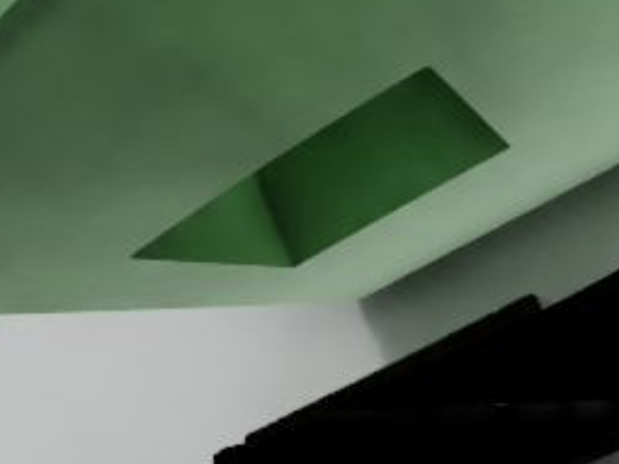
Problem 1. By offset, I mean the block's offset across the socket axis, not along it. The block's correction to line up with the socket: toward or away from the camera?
Toward

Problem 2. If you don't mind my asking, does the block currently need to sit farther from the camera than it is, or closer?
closer
